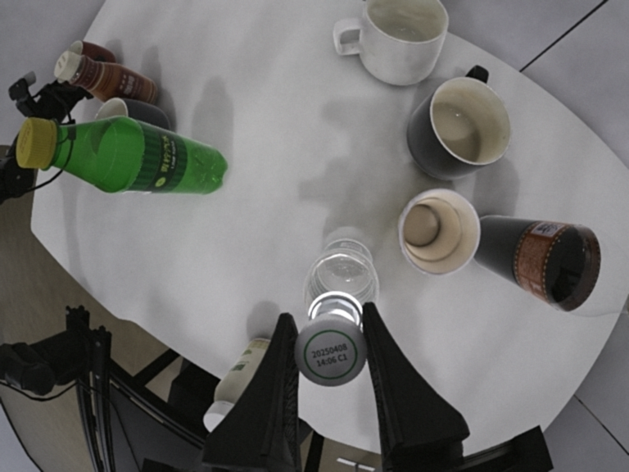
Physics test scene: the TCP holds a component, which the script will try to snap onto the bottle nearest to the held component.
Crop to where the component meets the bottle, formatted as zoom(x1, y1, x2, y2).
zoom(260, 280, 400, 420)
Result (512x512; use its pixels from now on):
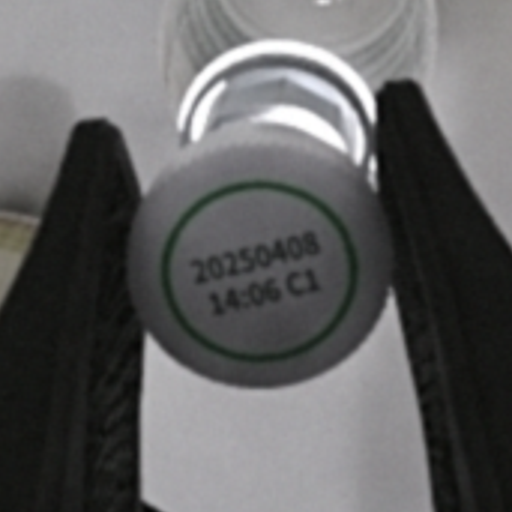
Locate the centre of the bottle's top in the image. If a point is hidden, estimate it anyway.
(269, 182)
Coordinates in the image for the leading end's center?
(261, 239)
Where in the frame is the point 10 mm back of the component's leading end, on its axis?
(260, 263)
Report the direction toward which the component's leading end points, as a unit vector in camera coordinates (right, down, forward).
[0.08, 0.11, 0.99]
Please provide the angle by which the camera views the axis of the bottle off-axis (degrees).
26
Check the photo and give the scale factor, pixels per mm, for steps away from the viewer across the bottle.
5.9
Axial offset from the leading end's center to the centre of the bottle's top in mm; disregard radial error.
23.6 mm
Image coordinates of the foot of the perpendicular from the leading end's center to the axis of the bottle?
(254, 261)
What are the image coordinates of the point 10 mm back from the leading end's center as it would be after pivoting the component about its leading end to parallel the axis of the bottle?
(253, 279)
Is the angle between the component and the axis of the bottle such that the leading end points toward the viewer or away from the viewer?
Away
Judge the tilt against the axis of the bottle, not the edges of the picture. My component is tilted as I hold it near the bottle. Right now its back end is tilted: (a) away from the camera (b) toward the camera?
b
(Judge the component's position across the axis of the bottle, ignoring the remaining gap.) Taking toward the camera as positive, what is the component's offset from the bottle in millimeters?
3.4 mm
